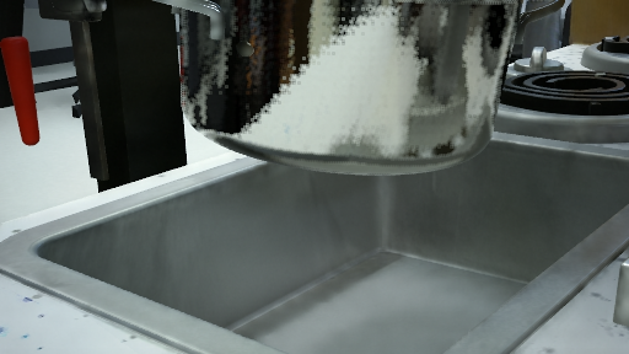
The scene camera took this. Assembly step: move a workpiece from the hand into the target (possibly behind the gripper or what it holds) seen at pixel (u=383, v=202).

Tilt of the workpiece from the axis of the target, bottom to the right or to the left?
Left
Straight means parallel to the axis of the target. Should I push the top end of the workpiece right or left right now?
Left
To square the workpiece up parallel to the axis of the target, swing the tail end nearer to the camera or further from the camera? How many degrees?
2 deg further
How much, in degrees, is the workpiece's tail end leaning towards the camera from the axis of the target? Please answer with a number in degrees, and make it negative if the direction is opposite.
2
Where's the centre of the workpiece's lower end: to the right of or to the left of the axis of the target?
Left
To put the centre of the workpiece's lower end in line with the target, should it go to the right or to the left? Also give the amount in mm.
18.6 mm right
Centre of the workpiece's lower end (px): [334, 133]
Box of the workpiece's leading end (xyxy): [199, 100, 469, 179]
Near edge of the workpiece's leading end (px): [330, 176]
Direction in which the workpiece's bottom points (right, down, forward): [-0.09, 0.94, 0.32]
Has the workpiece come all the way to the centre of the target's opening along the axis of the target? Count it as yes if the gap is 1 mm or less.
No
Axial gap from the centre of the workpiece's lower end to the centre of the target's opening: 28.3 mm
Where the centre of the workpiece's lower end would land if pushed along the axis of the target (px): [336, 202]
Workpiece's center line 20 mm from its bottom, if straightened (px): [333, 83]
